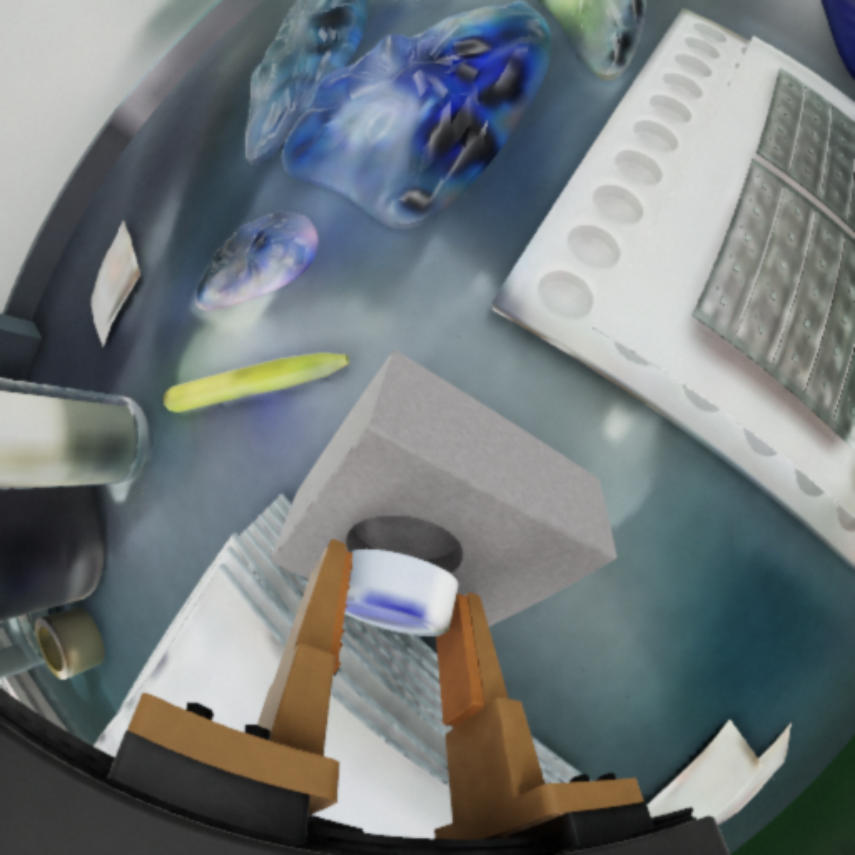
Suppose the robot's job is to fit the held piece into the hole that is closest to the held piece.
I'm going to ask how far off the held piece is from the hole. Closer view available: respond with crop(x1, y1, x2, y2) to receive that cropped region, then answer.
crop(270, 470, 510, 710)
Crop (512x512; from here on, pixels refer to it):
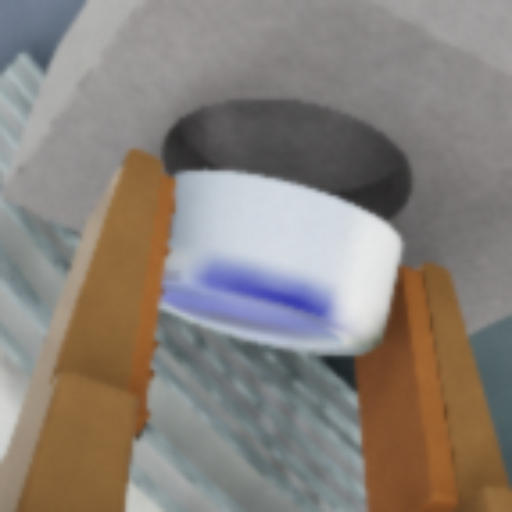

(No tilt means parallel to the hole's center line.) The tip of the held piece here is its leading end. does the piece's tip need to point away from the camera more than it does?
yes

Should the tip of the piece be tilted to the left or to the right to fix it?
The tip should be tilted to the left.

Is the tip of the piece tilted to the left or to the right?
The tip is tilted to the right.

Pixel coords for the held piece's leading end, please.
[279, 222]

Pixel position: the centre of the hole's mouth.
[286, 176]

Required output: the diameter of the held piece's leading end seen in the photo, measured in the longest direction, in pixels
247

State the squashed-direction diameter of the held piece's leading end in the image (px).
73

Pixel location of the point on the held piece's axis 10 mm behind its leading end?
[260, 296]

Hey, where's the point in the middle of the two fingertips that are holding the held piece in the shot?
[273, 253]

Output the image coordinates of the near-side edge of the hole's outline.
[298, 100]

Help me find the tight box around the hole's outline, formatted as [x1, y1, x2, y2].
[162, 97, 413, 239]

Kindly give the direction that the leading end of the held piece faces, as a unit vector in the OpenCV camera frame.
[0.22, -0.77, 0.60]

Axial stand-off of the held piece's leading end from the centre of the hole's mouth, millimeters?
7 mm
